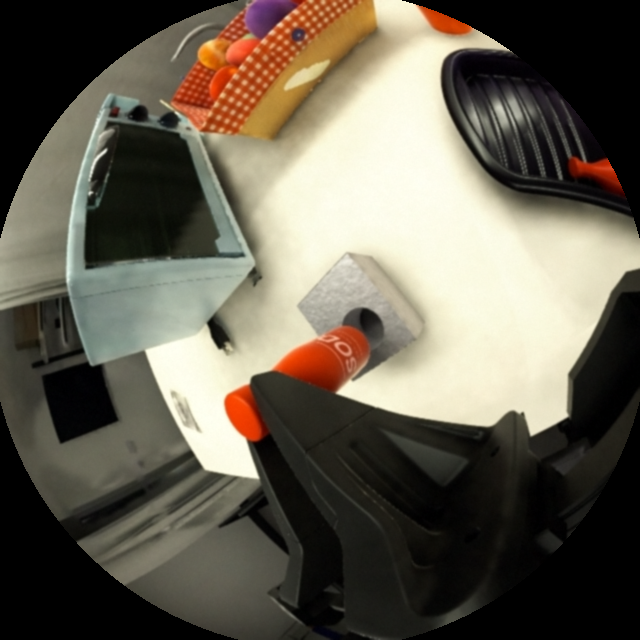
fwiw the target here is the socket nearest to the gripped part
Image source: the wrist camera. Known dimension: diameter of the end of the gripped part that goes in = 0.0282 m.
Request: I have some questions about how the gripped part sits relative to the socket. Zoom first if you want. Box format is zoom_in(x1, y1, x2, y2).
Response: zoom_in(220, 250, 480, 510)
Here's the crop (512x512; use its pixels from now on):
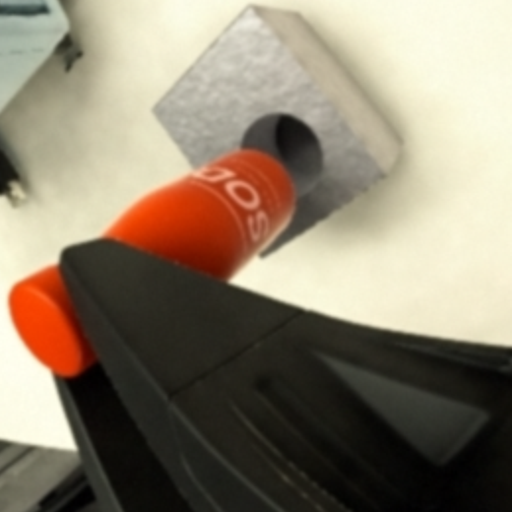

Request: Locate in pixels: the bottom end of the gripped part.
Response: (254, 193)

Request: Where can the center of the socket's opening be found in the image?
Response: (280, 157)

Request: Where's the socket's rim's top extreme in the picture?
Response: (282, 113)

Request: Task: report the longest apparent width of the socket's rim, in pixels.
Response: 89 px

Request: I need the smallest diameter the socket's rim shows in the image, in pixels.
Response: 80 px

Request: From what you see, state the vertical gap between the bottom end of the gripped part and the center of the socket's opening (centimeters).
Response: 2.0 cm

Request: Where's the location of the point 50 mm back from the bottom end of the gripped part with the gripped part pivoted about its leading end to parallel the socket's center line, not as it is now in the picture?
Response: (153, 264)

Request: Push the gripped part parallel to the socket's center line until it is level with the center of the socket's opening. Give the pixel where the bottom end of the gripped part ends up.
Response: (279, 175)

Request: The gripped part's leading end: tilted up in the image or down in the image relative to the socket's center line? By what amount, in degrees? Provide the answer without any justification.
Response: 0°

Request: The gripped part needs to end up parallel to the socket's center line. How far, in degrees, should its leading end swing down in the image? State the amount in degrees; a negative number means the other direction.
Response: 0

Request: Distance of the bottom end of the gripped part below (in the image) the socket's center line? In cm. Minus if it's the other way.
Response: 0.6

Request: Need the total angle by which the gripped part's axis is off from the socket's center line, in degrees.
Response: 1°
